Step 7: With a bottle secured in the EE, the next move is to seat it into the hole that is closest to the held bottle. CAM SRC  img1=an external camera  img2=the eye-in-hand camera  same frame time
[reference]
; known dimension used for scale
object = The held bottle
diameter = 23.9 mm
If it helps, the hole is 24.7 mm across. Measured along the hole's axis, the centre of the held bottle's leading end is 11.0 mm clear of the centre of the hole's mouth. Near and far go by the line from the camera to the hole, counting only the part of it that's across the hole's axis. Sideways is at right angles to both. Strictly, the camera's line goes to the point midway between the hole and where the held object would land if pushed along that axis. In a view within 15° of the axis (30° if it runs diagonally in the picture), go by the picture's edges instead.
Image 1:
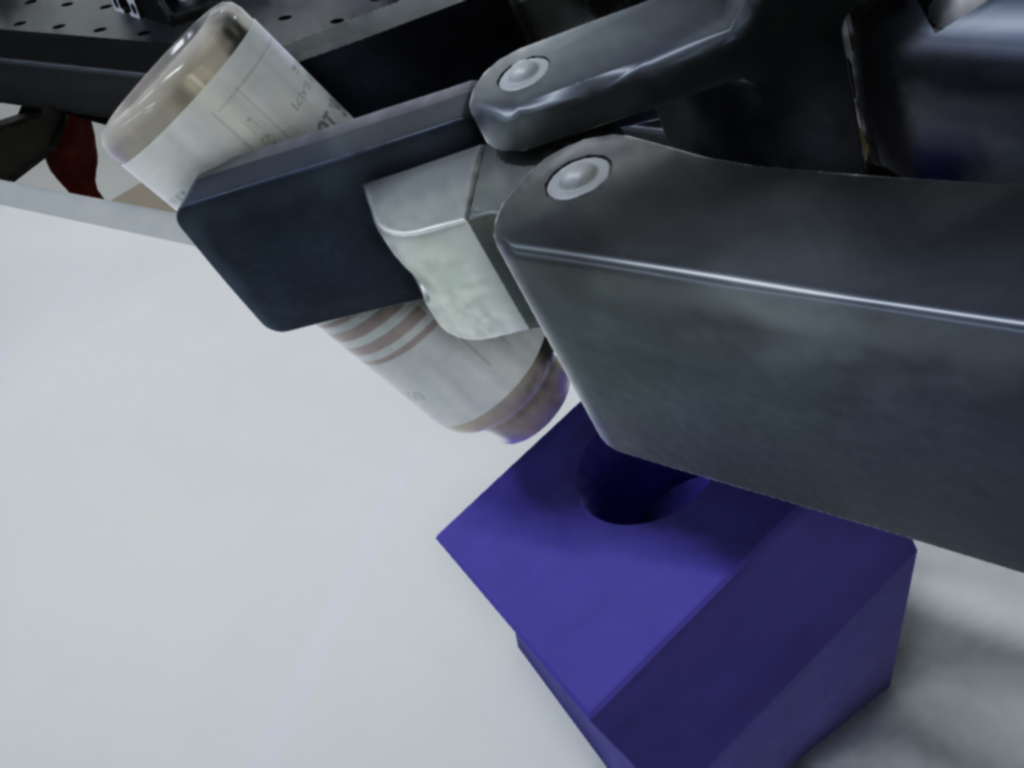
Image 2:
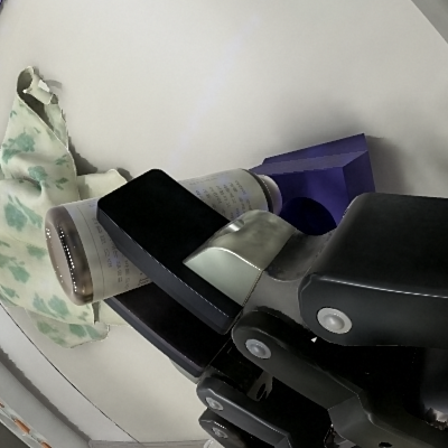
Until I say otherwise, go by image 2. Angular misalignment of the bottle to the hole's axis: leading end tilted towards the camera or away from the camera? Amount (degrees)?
6° towards
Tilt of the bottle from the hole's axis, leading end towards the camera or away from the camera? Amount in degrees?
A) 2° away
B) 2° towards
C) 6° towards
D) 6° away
C
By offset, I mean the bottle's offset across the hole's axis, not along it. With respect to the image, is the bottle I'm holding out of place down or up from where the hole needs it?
up
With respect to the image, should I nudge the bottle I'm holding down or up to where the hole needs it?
down
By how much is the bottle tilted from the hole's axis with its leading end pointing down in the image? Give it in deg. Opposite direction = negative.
+8
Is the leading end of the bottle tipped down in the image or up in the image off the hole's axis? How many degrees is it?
8° down
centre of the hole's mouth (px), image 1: (648, 456)
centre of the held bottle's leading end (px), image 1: (529, 401)
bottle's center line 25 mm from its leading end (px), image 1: (420, 302)
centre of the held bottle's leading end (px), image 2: (264, 198)
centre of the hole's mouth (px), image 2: (306, 229)
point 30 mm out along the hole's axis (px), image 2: (259, 266)
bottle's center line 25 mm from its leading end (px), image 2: (205, 216)
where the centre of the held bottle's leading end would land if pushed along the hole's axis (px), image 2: (280, 188)
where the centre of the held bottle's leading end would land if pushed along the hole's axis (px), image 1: (562, 445)
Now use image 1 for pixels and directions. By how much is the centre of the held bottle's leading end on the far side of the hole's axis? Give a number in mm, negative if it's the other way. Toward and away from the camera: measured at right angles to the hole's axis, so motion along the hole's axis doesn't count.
+14.1
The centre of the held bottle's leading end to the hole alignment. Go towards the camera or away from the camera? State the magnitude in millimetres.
14.1 mm towards
